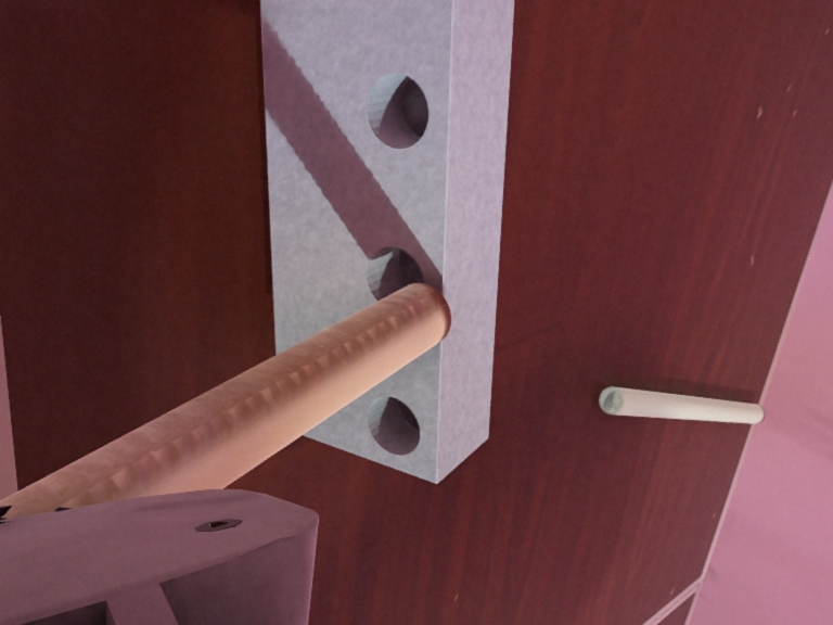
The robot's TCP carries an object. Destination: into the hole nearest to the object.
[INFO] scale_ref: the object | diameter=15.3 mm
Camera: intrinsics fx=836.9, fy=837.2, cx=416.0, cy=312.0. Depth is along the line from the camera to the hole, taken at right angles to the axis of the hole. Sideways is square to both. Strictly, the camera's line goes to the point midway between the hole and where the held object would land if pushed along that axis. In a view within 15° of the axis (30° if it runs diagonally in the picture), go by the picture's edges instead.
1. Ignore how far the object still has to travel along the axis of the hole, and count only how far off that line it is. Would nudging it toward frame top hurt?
No

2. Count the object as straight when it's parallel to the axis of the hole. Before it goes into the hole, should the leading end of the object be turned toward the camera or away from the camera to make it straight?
toward

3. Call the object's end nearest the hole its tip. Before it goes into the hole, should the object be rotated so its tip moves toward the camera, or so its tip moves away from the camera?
It should be rotated so its tip moves toward the camera.

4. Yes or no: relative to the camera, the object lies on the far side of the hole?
No
